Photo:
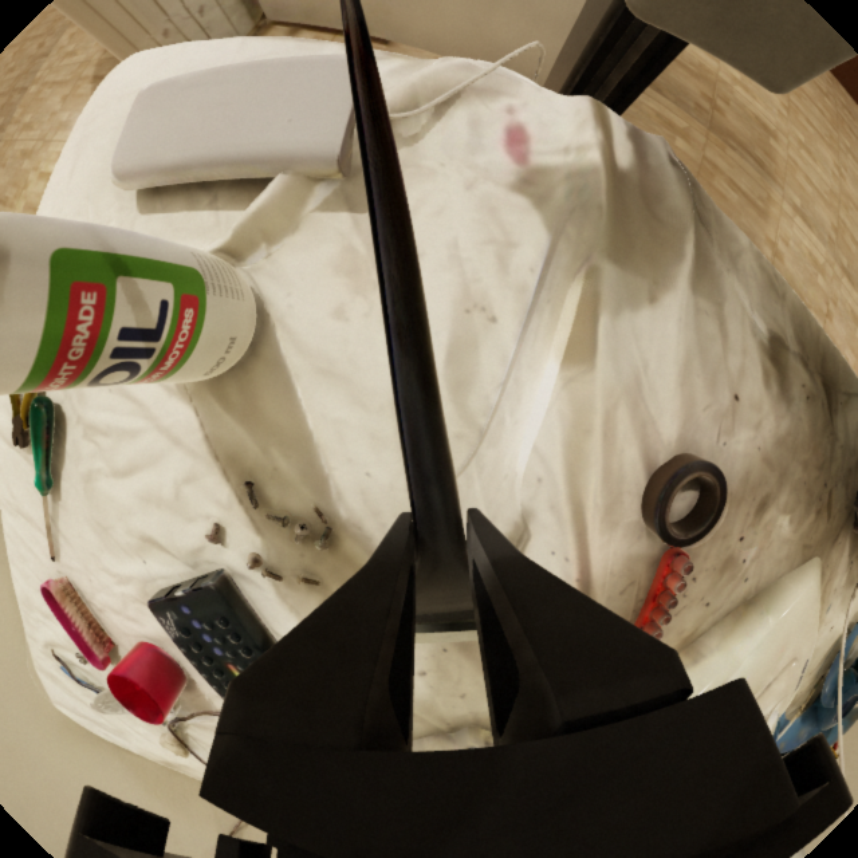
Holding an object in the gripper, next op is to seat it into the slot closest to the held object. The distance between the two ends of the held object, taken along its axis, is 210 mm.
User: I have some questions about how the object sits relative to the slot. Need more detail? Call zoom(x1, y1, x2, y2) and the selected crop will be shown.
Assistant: zoom(260, 330, 580, 650)
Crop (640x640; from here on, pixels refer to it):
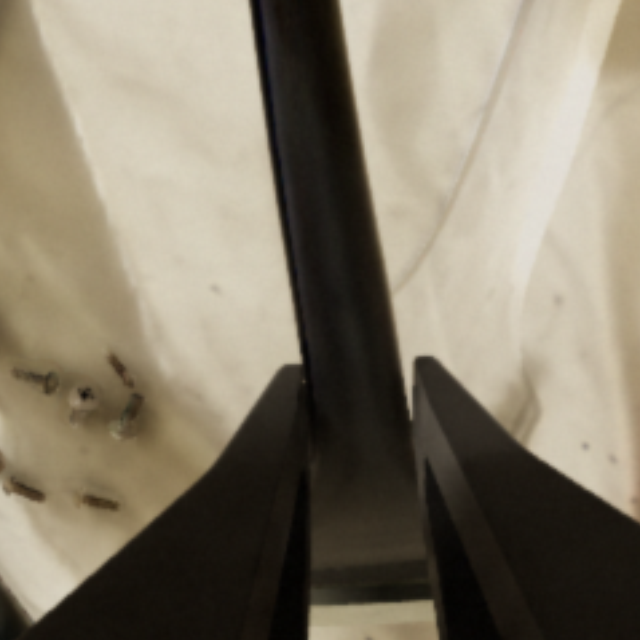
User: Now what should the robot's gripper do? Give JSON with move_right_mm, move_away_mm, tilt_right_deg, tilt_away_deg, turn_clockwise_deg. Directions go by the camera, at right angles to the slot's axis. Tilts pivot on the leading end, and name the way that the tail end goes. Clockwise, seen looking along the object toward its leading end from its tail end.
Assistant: {"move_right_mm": 2.9, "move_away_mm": 1.3, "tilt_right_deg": 4, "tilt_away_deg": 1, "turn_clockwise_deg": 0}
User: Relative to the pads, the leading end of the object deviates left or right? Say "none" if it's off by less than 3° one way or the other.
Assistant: Right
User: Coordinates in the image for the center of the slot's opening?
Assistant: [403, 576]
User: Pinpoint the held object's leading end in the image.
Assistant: [390, 578]
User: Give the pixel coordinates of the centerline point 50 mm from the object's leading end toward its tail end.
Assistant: [377, 509]
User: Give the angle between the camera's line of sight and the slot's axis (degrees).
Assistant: 16.3°
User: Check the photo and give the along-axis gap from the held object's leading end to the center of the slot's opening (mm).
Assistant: 1.5 mm
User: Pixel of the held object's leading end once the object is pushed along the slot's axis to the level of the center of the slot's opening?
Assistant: [390, 579]
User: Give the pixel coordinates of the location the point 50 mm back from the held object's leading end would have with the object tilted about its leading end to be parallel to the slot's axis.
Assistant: [396, 506]
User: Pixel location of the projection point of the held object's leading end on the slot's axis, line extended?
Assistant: [403, 574]
